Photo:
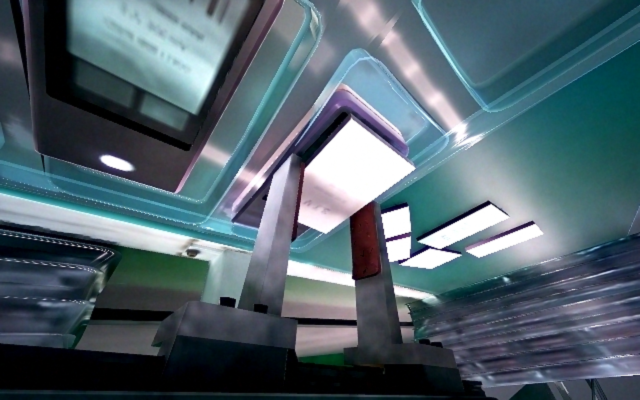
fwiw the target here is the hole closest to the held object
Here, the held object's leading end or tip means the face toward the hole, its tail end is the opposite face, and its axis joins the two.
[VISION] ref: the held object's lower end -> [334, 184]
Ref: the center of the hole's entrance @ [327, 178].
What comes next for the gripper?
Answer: Swing the held object's tail end 5° right and 6° farther from the camera, pivoting on its leading end. Move the held object 3.2 mm left and 1.9 mm farther from the camera. Then slide it straight in.
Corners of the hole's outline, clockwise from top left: [343, 109], [403, 155], [318, 219], [260, 199]
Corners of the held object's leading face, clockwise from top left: [350, 112], [413, 162], [325, 228], [268, 203]
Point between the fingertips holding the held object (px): [330, 191]
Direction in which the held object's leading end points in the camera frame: [-0.03, -0.74, 0.67]
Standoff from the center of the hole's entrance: 6.8 mm
